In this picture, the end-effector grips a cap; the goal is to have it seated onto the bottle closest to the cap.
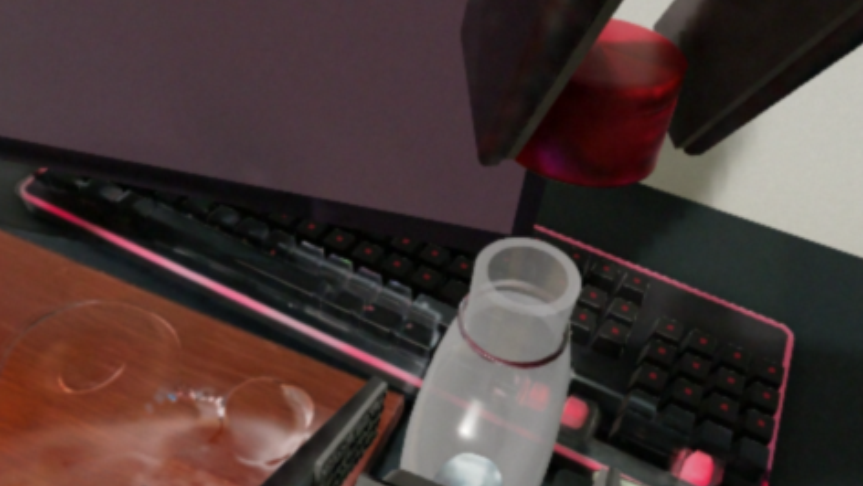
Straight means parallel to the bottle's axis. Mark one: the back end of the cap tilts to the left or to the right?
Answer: left
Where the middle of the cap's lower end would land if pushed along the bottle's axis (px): [539, 271]

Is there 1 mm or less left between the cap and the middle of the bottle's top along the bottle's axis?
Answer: No

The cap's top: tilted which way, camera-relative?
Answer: Away from the camera.

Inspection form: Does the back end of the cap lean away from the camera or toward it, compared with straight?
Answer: The back end leans 3° away from the camera.
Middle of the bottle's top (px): [528, 274]
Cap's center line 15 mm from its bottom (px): [597, 63]

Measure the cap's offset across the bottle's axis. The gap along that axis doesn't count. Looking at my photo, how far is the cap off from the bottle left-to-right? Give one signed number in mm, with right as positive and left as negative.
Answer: +2.4 mm
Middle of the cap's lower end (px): [579, 142]

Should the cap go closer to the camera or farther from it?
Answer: Closer
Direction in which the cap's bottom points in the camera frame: [-0.07, 0.67, 0.74]
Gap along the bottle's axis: 34.8 mm
